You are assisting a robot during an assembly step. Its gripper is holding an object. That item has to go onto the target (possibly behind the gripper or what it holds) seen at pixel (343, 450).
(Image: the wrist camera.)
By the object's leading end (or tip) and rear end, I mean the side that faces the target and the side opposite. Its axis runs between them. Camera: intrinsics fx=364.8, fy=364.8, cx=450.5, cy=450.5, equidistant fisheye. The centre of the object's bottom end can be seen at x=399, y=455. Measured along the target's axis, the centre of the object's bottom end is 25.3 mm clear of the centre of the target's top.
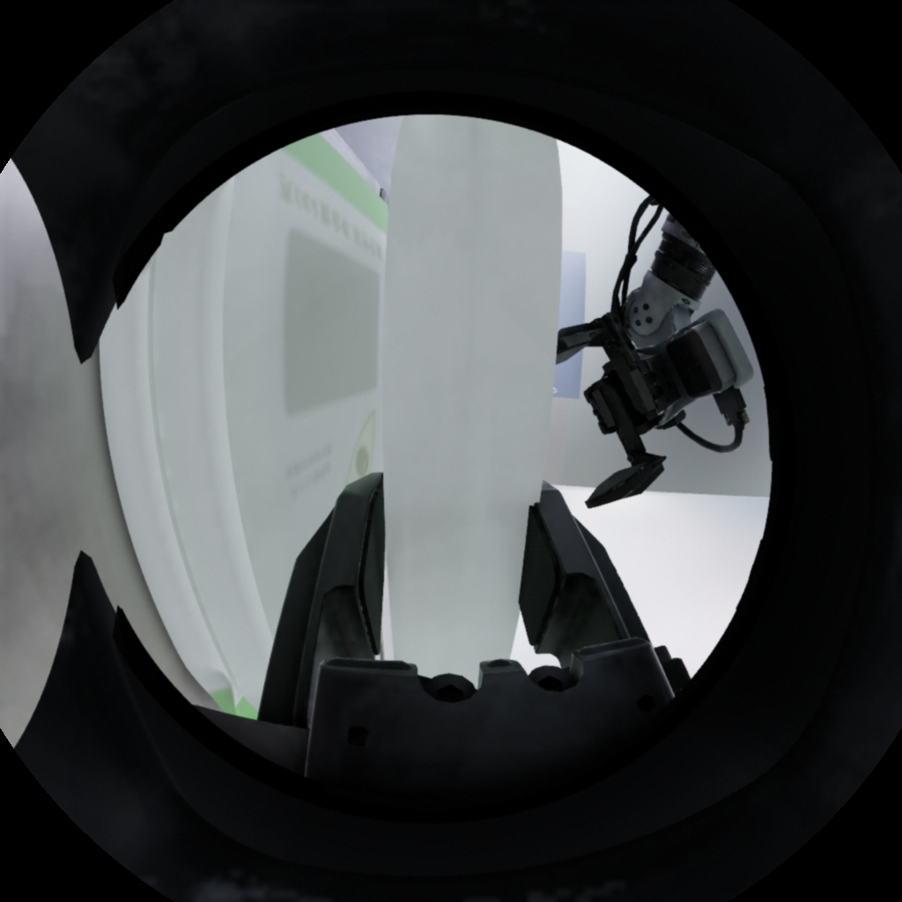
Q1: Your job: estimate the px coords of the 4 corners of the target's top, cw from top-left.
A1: x=239, y=161, x=395, y=263, x=394, y=555, x=304, y=719
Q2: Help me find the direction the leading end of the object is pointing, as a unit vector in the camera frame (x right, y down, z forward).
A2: [-1.00, -0.01, -0.09]
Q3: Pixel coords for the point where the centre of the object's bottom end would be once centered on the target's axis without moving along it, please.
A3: x=401, y=454
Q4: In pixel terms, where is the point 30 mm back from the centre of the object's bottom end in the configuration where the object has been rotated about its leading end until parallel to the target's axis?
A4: x=476, y=461
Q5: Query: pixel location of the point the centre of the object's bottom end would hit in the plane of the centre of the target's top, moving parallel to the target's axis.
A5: x=340, y=450
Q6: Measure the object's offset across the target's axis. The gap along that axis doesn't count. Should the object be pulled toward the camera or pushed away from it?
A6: pushed
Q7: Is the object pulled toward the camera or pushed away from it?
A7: pulled
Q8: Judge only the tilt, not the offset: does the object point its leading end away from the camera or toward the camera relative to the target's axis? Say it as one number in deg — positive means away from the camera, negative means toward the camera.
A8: -13
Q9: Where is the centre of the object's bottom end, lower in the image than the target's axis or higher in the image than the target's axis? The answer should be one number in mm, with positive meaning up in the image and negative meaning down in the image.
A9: -0.4
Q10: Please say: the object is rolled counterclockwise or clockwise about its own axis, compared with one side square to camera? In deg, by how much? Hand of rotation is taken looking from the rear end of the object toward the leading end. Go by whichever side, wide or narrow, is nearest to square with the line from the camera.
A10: counterclockwise, 19°
